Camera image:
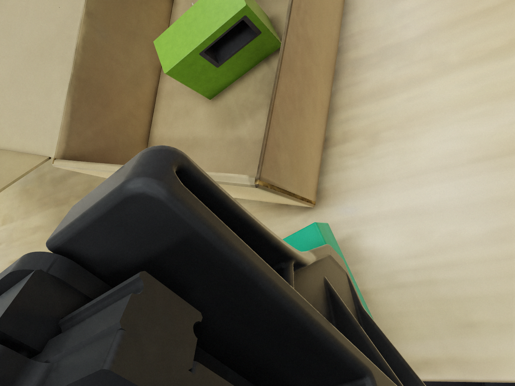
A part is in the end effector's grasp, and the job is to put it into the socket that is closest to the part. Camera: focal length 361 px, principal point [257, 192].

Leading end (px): [296, 235]
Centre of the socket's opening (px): [230, 43]
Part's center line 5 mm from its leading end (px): [300, 245]
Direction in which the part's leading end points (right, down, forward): [-0.36, -0.87, 0.33]
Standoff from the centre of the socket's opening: 120.3 mm
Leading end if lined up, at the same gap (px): [313, 229]
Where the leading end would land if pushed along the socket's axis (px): [216, 45]

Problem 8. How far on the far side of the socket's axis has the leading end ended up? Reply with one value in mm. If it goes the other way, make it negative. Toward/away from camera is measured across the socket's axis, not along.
-3.3

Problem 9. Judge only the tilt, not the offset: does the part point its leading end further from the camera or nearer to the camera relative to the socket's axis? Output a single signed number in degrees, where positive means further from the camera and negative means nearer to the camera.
-1

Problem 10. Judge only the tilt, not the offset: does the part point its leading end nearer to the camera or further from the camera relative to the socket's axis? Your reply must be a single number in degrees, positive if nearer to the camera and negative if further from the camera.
1
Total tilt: 1 degree
